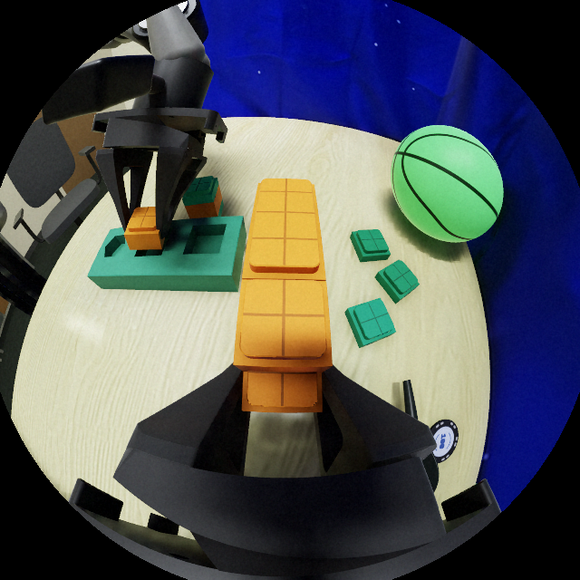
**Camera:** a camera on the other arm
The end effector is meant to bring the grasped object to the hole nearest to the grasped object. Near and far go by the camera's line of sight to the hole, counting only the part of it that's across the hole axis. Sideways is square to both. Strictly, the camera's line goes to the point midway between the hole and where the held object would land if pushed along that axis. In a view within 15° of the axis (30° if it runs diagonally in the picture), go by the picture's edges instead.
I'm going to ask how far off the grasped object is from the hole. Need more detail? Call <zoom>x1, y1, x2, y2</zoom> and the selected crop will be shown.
<zoom>90, 180, 190, 280</zoom>
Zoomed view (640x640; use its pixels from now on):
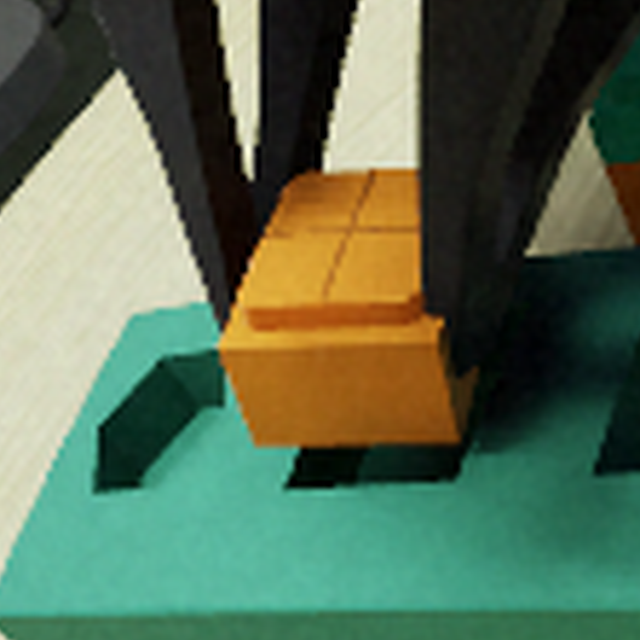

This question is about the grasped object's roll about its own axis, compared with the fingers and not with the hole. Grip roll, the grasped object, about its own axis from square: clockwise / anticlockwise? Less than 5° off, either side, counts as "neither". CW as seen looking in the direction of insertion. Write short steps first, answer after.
Across its bottom, its midline runs from (283, 361) to (482, 357)
Square in the fingers, that would run from (290, 348) to (476, 371)
So it's rolled about 10° anticlockwise
Answer: Anticlockwise

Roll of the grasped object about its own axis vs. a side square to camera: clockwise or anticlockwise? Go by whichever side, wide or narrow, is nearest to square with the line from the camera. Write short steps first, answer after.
Across its bottom, its midline runs from (283, 361) to (482, 357)
Square to the camera, that would run from (280, 396) to (481, 324)
So it's rolled about 25° clockwise
Answer: Clockwise

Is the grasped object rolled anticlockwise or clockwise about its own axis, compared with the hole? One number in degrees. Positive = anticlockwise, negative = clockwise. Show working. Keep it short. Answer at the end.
Across its bottom, its midline runs from (283, 361) to (482, 357)
Matched to the hole, that would run from (290, 348) to (476, 371)
So it's rolled about 10° anticlockwise
Answer: 10

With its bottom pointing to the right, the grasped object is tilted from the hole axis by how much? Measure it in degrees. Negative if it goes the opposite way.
-13
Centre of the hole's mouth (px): (404, 393)
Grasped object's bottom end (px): (380, 359)
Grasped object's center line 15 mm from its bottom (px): (360, 281)
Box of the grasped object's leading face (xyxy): [254, 280, 503, 447]
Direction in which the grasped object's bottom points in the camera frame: [-0.30, 0.50, 0.81]
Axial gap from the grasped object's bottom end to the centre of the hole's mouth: 7.5 mm
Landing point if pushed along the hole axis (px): (402, 393)
